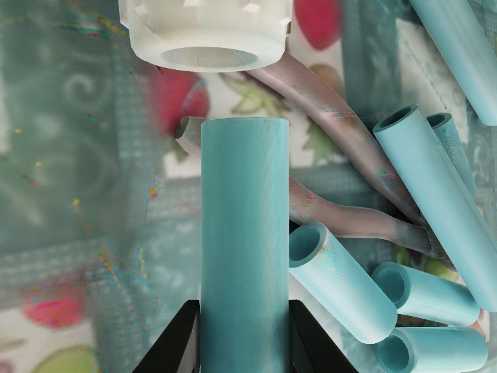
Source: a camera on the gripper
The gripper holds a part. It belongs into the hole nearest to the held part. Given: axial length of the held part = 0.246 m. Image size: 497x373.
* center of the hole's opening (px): (209, 58)
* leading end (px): (245, 119)
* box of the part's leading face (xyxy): [201, 112, 288, 125]
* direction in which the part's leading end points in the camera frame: [0.00, -1.00, 0.00]
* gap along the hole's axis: 13.9 mm
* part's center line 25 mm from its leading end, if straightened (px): (245, 223)

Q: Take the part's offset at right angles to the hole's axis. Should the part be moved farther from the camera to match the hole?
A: No

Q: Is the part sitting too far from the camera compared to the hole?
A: Yes

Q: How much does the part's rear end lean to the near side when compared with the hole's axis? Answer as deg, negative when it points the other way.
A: 3

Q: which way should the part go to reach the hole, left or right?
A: left

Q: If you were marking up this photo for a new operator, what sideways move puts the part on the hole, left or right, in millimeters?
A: Left, 8.4 mm
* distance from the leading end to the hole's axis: 8.5 mm
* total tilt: 3°
